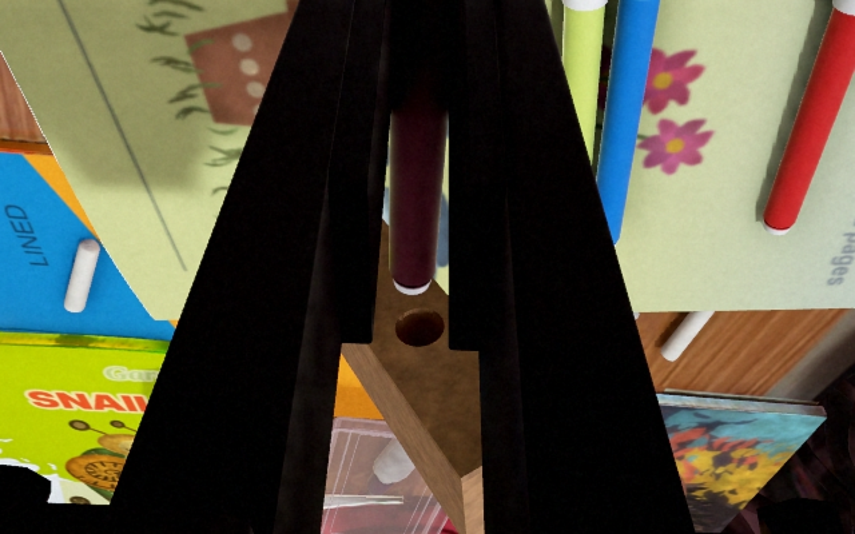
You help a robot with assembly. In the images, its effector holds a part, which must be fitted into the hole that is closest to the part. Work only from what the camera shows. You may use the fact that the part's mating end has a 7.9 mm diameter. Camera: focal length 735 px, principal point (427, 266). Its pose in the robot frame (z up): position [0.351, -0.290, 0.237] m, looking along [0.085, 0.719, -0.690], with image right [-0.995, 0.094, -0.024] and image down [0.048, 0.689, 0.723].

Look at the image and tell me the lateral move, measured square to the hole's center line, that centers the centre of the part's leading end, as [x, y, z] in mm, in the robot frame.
[-0.4, 0.0, -0.1]
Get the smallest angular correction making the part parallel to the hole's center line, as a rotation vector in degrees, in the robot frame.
[5, 0, 7]
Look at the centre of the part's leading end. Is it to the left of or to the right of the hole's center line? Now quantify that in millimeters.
Left, 0.5 mm
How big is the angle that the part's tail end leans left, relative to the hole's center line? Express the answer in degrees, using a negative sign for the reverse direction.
-6
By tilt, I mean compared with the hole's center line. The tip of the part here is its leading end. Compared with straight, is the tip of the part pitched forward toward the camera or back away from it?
The tip is pitched back away from the camera.
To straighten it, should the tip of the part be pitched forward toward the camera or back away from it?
The tip should be pitched forward toward the camera.
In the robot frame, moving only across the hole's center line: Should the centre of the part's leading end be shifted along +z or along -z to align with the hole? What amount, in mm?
-z, 0.1 mm
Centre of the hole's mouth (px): (419, 326)
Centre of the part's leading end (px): (411, 285)
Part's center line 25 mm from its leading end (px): (416, 182)
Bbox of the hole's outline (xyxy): [395, 308, 444, 346]
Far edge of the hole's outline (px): (417, 308)
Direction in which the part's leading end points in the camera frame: [-0.04, 0.63, 0.78]
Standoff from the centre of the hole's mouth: 11.8 mm
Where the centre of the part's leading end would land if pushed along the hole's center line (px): (417, 327)
